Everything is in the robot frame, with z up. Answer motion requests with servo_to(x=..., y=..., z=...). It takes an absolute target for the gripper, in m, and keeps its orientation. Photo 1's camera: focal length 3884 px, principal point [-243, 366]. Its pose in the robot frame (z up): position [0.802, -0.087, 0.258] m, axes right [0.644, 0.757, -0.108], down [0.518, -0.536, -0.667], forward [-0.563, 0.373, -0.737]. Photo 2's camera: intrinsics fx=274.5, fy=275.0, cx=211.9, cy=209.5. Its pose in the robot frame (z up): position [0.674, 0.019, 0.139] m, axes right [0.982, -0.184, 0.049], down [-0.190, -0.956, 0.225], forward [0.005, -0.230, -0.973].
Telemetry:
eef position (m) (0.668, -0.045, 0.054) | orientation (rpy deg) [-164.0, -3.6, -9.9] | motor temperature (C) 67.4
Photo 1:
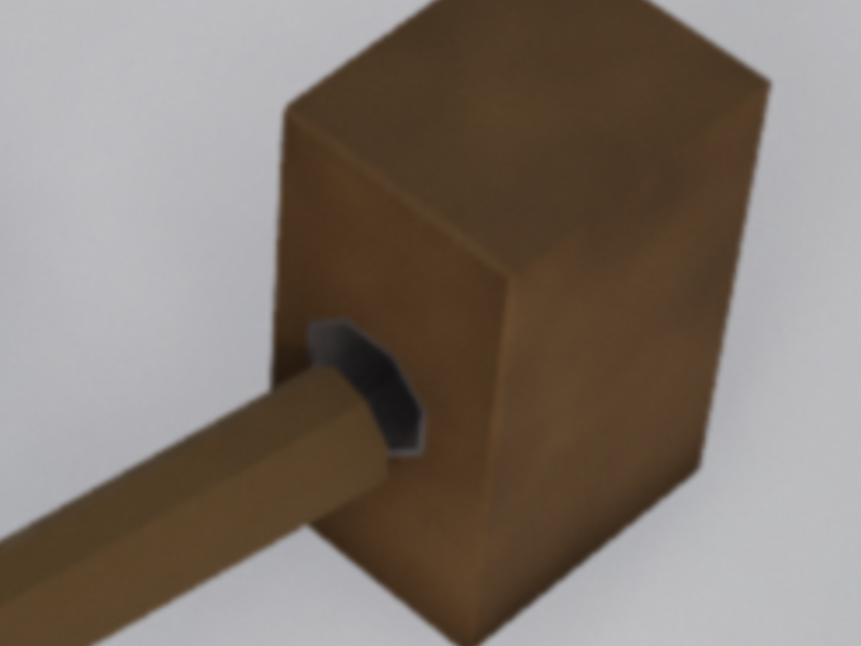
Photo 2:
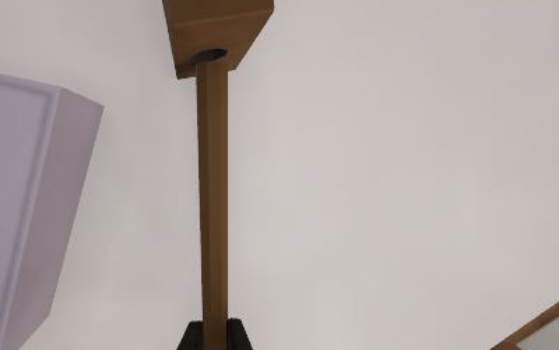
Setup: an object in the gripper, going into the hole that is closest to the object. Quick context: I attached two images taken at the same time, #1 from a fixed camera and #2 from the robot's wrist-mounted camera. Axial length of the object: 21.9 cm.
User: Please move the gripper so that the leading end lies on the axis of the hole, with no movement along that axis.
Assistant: servo_to(x=0.668, y=-0.045, z=0.056)
